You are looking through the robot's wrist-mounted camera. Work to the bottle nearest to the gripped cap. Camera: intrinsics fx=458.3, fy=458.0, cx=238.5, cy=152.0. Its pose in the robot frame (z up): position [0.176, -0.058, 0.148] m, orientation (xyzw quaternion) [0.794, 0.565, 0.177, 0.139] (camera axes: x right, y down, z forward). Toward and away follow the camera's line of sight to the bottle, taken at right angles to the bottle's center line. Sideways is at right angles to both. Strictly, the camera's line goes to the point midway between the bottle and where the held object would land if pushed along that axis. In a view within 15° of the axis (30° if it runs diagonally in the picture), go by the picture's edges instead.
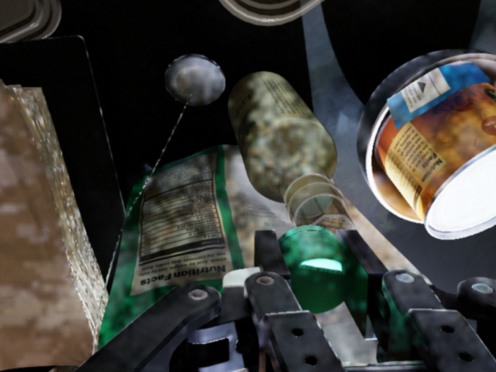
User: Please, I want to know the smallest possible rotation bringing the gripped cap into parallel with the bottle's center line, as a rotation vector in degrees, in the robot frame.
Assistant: [-4, 1, 0]
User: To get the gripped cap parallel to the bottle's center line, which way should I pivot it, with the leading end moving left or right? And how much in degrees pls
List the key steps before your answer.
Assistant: Leading end at (306, 253)
10 mm back along its center line: (311, 271)
If it were straight, that would be at (314, 271)
The difference has a component of 2.2 px left
At about 2.91 px/mm, that's 2.2 / 2.91 = 0.8 mm
Its back end leans asin(0.8 / 10) = 5° that way, so its leading end points right
Answer: Left, 5 deg
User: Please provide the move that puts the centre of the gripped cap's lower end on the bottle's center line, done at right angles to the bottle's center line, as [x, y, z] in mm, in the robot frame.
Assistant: [5.2, 11.6, 0.0]
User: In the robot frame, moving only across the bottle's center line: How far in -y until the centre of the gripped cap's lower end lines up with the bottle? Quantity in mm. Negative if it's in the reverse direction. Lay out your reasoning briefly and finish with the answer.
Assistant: Move right ≈ 10.9 mm, along [-0.12, 0.99, 0.00]
Move away from the camera ≈ 6.5 mm, along [0.99, 0.12, 0.00]
y: 10.9 × 0.99 + 6.5 × 0.12 = 11.6 mm
Answer: -11.6
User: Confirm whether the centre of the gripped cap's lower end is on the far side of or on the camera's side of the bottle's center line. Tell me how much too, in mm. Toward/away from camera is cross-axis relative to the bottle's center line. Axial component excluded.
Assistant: Camera's side, 6.5 mm
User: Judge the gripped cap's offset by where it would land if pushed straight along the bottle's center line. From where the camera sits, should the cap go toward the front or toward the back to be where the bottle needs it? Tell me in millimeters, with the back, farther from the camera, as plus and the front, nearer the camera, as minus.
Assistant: +6.5 mm
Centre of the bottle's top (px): (330, 235)
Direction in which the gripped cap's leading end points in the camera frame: [-0.05, -0.43, 0.90]
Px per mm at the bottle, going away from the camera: 2.0
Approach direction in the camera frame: [-0.12, -0.42, 0.90]
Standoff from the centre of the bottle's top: 11.6 mm
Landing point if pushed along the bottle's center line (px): (298, 234)
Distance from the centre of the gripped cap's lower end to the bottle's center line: 12.7 mm
